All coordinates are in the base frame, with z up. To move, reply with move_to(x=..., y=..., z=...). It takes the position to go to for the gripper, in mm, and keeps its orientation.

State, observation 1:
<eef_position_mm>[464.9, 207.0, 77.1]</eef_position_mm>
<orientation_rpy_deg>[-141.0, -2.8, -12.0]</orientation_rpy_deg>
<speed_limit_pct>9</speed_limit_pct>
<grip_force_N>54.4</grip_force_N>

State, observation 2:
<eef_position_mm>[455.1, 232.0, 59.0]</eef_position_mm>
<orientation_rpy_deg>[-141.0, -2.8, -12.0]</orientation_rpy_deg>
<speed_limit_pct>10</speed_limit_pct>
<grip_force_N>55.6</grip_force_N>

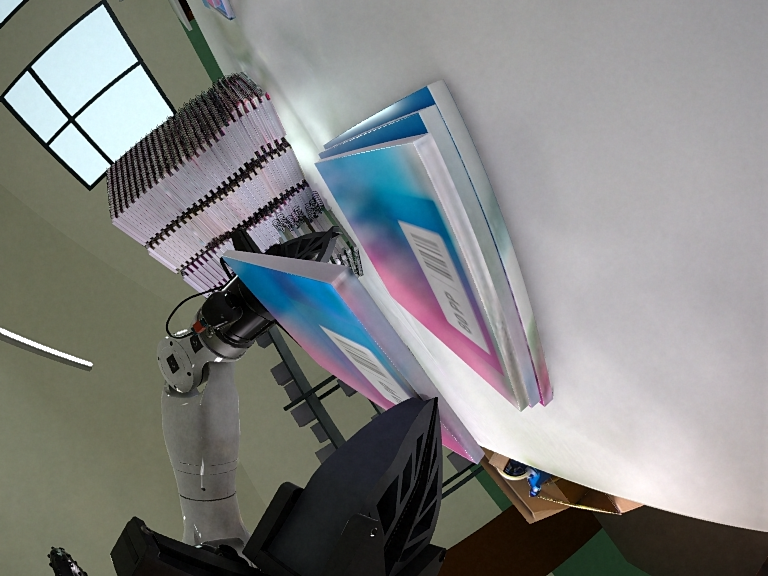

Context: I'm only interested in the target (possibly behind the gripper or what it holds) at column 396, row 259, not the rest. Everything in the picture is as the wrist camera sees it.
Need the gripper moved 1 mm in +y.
move_to(x=455.1, y=233.0, z=59.0)
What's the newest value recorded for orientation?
[-141.0, -2.8, -12.0]
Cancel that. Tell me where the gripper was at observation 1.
[464.9, 207.0, 77.1]
